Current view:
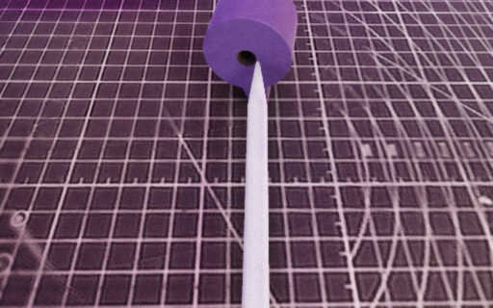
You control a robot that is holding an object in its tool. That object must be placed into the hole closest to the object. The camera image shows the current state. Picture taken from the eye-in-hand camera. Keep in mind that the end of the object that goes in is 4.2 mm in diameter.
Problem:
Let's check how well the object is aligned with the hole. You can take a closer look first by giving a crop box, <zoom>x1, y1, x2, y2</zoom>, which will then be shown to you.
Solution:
<zoom>200, 30, 300, 130</zoom>
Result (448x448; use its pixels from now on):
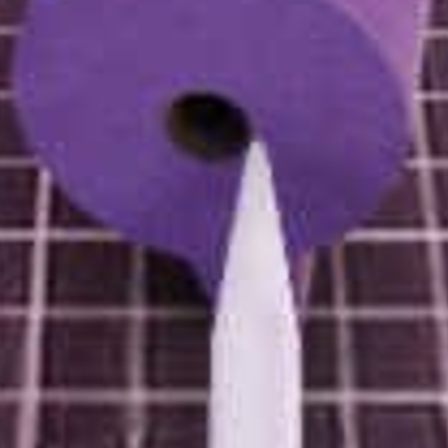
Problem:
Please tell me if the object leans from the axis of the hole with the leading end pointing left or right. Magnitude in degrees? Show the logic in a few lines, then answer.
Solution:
Leading end at (257, 144)
20 mm back along its center line: (255, 355)
If it were straight, that would be at (212, 345)
The difference has a component of 44.4 px right
At about 14.01 px/mm, that's 44.4 / 14.01 = 3.2 mm
Its tail end leans asin(3.2 / 20) = 9° that way, so its leading end points left
=> 9° left
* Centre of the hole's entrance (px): (207, 127)
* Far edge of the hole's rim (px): (200, 159)
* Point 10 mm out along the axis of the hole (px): (183, 222)
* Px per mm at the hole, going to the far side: 9.6
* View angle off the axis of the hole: 44°
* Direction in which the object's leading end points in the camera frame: [0.02, -0.90, 0.44]
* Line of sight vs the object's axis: 46°
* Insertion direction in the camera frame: [0.18, -0.86, 0.47]
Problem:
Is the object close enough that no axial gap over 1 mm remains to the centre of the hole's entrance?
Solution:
Yes
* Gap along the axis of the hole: 0.8 mm
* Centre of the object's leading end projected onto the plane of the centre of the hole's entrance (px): (258, 137)
